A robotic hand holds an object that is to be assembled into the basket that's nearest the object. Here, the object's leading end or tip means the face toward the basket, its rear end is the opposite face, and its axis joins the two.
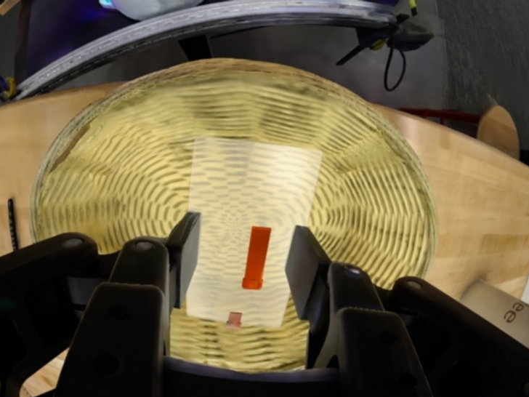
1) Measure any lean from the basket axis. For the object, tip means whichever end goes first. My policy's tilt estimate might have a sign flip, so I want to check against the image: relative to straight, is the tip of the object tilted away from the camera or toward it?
The tip is tilted toward the camera.
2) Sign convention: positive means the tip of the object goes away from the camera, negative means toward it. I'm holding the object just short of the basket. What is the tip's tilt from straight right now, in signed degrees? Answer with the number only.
-4
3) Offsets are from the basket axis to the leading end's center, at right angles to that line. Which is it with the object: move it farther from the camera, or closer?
Move it farther from the camera, 11.2 mm.
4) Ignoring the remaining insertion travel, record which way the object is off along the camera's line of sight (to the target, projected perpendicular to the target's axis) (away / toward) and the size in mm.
Toward, 11.2 mm
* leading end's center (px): [244, 248]
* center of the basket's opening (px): [230, 266]
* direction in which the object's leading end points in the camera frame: [-0.11, -0.31, 0.94]
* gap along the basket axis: 3.9 mm
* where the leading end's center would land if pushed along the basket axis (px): [243, 244]
